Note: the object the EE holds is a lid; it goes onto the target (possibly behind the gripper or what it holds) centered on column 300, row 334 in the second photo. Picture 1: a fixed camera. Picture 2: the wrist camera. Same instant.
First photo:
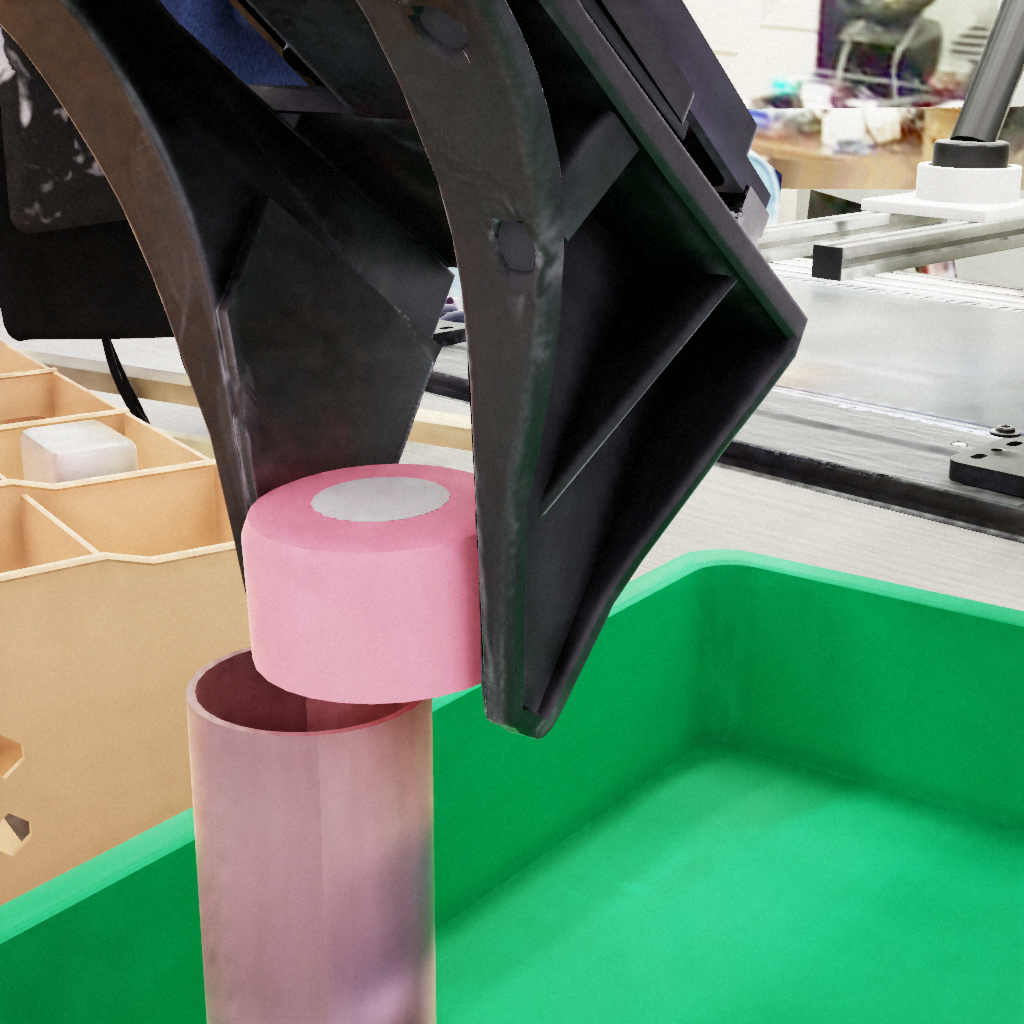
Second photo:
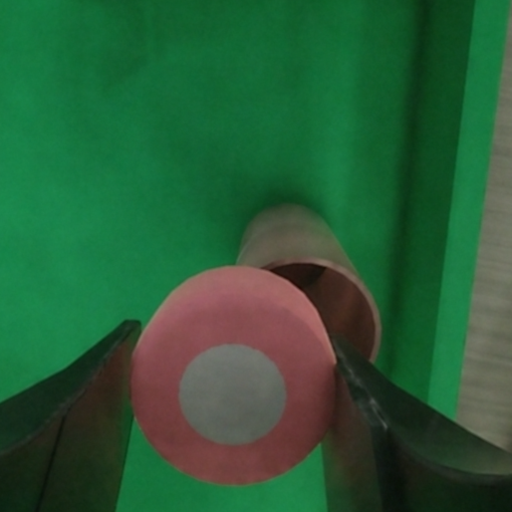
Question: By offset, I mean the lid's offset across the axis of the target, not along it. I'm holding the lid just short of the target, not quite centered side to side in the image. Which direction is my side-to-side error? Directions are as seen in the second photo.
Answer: Leftward.
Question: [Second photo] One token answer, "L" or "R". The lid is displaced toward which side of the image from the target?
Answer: L
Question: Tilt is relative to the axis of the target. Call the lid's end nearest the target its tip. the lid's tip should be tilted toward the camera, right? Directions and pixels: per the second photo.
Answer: yes
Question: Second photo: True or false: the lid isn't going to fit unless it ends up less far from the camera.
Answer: True
